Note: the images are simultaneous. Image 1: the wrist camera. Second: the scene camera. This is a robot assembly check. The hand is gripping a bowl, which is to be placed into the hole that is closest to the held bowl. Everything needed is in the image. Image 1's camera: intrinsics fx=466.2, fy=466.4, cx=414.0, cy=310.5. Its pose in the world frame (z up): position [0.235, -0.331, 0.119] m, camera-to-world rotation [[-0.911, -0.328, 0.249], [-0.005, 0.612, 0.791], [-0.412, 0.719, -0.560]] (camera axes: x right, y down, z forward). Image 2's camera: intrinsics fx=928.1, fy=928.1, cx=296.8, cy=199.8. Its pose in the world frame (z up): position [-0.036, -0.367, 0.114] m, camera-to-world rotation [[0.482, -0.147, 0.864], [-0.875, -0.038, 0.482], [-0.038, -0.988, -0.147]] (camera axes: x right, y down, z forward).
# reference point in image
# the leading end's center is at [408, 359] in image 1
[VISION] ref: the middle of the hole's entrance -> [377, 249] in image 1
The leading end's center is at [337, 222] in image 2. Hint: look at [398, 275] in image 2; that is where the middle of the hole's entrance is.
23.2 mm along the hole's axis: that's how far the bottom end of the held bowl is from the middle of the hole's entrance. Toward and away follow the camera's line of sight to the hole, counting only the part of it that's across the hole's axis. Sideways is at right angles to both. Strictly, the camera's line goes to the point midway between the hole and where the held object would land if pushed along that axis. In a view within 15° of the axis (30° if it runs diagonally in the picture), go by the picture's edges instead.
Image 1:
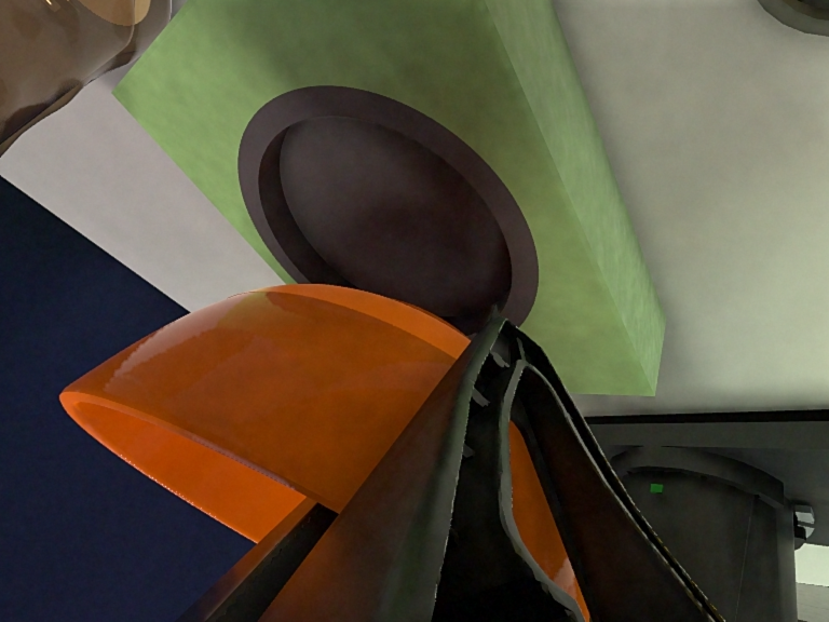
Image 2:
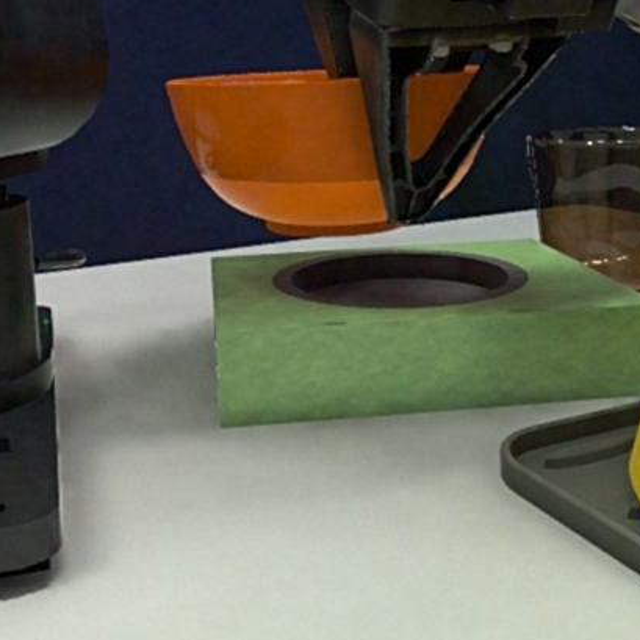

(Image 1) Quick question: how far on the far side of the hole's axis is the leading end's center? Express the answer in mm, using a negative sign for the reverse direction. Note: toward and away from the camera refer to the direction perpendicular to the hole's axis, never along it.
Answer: 7

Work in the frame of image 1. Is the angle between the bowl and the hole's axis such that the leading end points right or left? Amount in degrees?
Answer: Left, 1 deg
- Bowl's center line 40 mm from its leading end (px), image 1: [340, 490]
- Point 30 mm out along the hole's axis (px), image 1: [326, 322]
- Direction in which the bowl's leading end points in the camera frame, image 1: [0.40, -0.72, 0.56]
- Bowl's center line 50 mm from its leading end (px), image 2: [332, 86]
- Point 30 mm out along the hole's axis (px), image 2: [396, 197]
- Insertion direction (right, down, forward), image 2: [0.04, 0.99, 0.15]
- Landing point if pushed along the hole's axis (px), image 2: [339, 284]
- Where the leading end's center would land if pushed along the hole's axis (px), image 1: [439, 302]

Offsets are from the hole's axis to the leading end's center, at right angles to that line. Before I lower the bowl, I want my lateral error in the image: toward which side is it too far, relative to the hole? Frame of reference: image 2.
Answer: The left.

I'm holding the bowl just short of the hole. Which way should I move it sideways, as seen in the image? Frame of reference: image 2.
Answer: Right.
